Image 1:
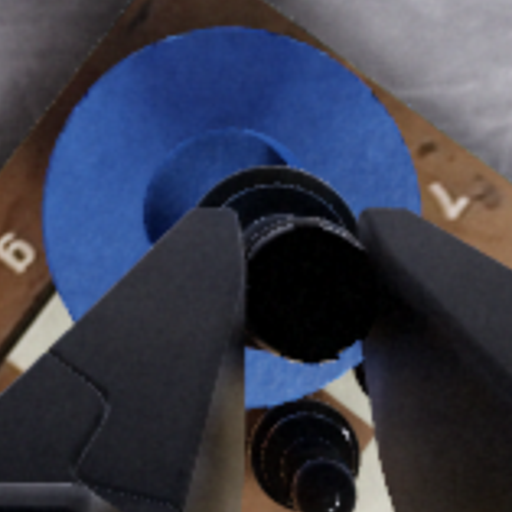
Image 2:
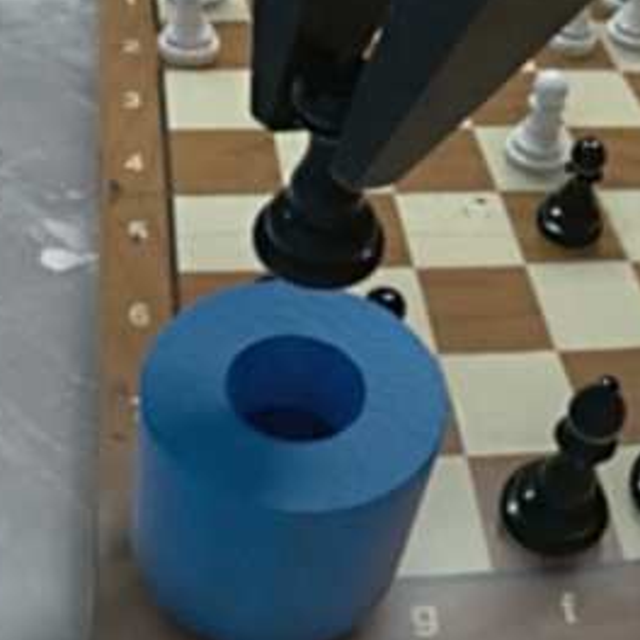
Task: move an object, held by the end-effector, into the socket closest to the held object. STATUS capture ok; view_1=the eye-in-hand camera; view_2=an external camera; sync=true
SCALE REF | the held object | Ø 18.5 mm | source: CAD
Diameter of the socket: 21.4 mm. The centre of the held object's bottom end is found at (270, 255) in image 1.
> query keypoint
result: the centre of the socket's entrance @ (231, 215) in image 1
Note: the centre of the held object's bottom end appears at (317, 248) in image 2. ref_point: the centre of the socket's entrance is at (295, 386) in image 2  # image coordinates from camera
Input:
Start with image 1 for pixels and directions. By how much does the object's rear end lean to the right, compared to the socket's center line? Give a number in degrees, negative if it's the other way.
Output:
0

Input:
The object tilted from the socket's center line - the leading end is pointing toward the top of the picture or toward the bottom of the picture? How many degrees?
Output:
0°

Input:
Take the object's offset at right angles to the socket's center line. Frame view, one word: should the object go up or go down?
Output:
up

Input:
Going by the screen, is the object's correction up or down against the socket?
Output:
The correction is up on the screen.

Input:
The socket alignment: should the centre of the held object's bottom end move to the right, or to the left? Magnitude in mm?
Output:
left, 2.0 mm

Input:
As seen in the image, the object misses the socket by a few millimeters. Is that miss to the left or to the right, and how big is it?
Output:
To the right, 2.0 mm
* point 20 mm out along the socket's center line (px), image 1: (246, 229)
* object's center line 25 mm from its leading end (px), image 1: (304, 289)
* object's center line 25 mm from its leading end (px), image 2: (339, 95)
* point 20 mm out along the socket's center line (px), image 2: (312, 288)
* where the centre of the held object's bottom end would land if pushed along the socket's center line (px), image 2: (297, 371)
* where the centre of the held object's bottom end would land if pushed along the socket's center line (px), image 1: (247, 234)
